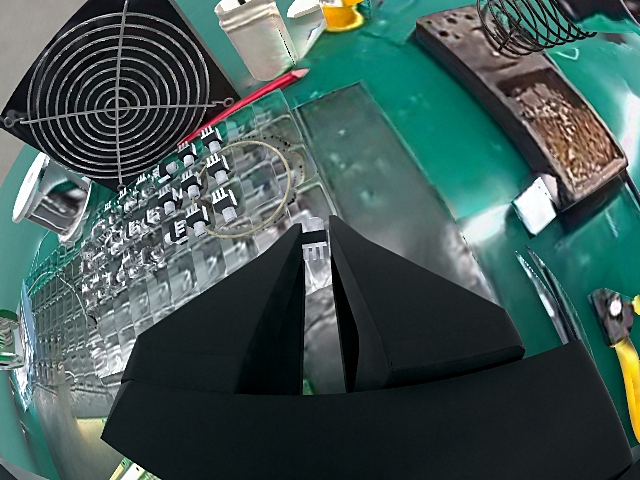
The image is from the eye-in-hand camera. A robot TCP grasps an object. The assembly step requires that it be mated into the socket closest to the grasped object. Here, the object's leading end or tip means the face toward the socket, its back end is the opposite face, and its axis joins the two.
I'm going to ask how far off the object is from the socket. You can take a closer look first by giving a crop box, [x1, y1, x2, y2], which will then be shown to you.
[270, 180, 400, 310]
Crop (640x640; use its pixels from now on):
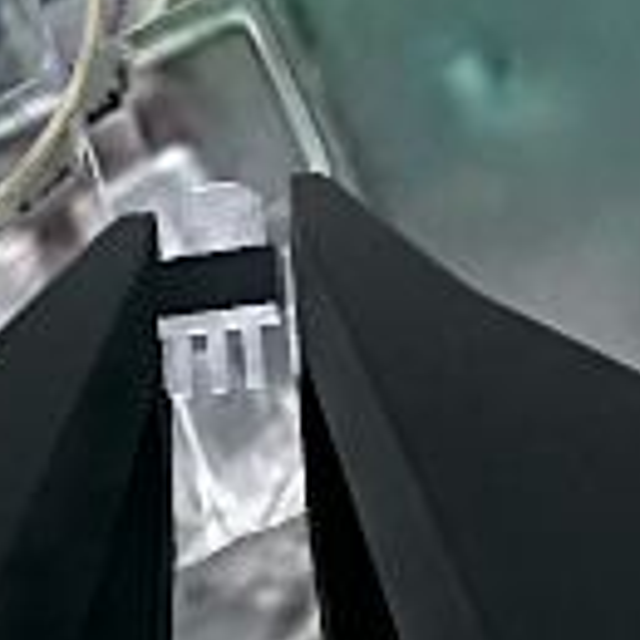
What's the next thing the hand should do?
It's lined up and straight, so slide it straight in.
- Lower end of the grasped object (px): (243, 317)
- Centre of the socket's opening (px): (286, 360)
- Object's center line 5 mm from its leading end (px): (227, 299)
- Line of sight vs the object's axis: 21 deg
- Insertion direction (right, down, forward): [0.25, 0.26, 0.93]
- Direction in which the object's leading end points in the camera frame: [0.24, 0.29, 0.93]
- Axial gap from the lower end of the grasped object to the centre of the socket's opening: 10.5 mm
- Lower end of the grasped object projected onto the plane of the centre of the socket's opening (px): (273, 348)
